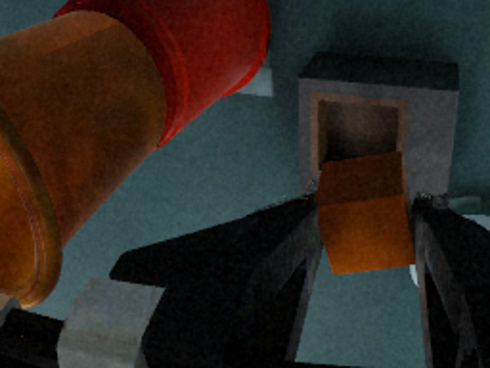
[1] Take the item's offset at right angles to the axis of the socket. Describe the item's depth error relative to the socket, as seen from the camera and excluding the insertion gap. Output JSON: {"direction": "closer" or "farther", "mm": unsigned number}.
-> {"direction": "farther", "mm": 4.0}

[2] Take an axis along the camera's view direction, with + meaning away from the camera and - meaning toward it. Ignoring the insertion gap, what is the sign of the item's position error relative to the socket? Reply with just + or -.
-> +

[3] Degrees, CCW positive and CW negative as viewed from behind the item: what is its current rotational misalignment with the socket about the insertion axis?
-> 12.9°

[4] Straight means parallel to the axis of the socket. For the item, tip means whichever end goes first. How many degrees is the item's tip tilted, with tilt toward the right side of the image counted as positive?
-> -6.3°

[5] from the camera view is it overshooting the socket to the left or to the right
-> to the right
